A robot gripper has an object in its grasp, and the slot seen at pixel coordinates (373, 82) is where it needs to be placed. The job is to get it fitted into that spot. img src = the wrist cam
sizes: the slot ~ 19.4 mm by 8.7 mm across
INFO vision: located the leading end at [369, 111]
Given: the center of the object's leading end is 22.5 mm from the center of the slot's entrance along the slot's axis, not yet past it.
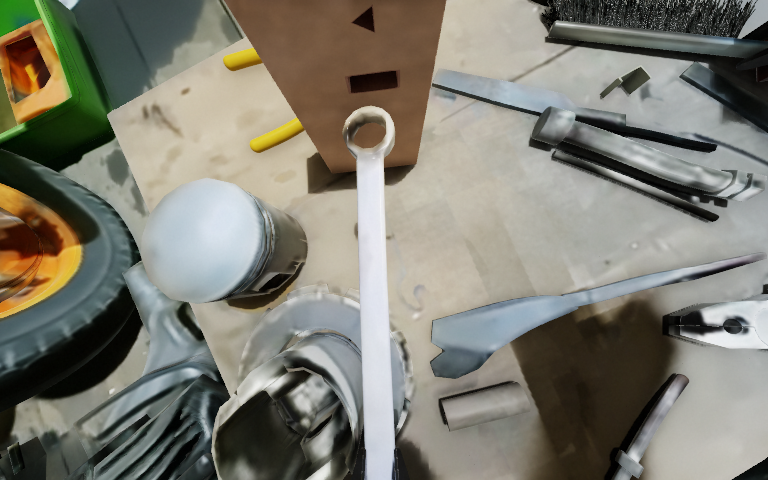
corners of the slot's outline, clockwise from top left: [347, 76], [397, 70], [397, 87], [351, 93]
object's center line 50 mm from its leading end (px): [373, 264]
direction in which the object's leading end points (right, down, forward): [-0.03, -1.00, 0.09]
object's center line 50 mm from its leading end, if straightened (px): [384, 263]
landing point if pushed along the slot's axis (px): [363, 51]

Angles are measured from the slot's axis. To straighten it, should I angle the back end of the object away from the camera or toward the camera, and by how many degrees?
Toward the camera, 3.2 degrees

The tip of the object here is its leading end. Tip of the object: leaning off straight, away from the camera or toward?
Toward

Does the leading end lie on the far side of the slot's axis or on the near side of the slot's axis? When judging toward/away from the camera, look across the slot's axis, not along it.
near side

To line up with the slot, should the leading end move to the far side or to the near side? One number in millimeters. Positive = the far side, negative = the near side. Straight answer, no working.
13.7

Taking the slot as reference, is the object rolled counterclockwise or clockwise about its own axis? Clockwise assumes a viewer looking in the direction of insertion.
counterclockwise

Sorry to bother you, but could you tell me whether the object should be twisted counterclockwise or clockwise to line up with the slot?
Clockwise

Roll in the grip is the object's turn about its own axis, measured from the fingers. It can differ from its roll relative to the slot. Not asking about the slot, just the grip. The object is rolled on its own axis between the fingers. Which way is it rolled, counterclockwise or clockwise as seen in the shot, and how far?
Counterclockwise, 8.1°

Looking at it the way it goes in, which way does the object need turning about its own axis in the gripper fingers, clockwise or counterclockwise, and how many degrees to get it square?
8.1° clockwise
